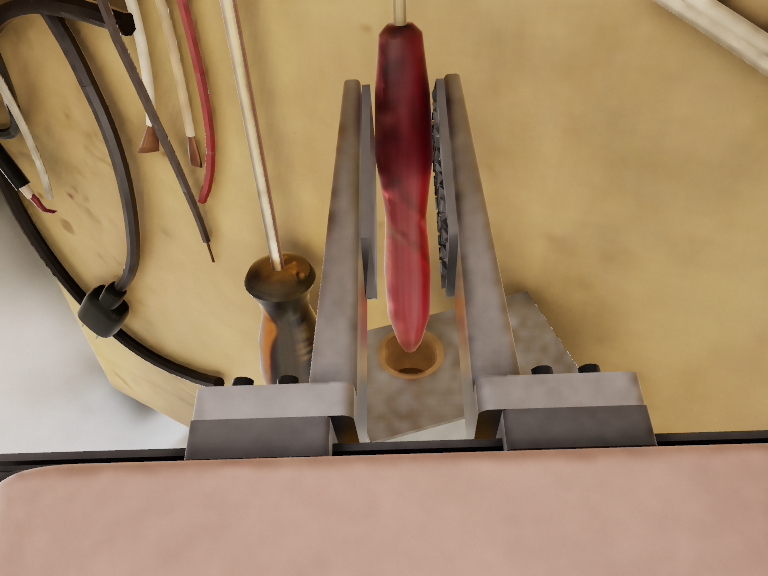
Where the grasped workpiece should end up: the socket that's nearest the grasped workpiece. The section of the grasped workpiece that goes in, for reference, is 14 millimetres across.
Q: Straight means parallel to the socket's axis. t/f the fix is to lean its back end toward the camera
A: true

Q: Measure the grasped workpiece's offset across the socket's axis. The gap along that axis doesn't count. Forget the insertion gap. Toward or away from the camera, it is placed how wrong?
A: Too much toward the camera

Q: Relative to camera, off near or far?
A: Near

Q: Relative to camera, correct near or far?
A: Far
